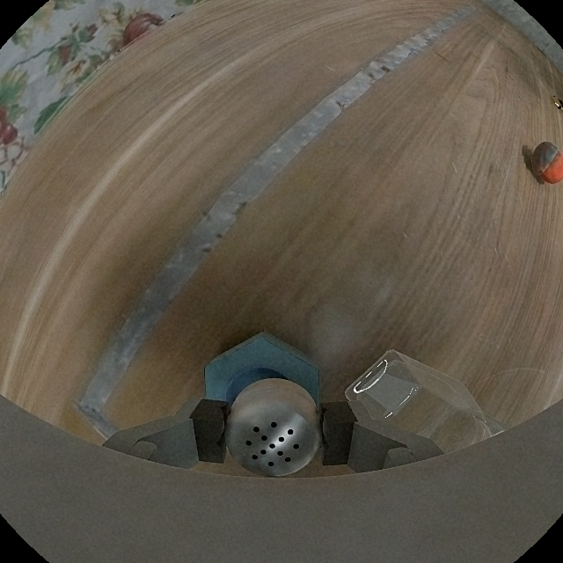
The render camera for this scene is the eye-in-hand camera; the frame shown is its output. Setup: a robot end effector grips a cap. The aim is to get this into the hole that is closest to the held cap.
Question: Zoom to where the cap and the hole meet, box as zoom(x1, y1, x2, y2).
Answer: zoom(190, 310, 370, 490)
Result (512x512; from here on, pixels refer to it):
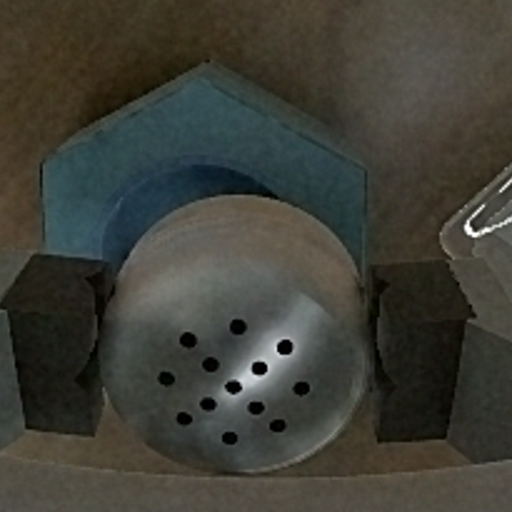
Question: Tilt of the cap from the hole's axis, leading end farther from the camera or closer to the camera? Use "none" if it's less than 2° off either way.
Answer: Farther
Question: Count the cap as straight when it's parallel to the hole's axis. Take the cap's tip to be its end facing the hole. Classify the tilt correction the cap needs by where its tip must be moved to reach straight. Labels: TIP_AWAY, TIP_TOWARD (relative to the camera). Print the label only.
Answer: TIP_TOWARD
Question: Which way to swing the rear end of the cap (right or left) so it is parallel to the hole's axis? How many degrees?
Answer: Right, 1°
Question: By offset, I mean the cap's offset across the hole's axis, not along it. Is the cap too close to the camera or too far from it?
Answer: Too close
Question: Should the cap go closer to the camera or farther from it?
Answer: Farther
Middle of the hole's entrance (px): (201, 259)
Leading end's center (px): (240, 310)
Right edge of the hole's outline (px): (302, 270)
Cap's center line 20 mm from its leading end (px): (234, 376)
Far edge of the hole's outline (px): (191, 344)
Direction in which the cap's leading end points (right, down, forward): [0.00, 0.16, 0.99]
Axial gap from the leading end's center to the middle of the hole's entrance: 24.7 mm
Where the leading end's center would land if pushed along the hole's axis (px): (243, 246)
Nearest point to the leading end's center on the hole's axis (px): (188, 325)
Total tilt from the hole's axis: 4°
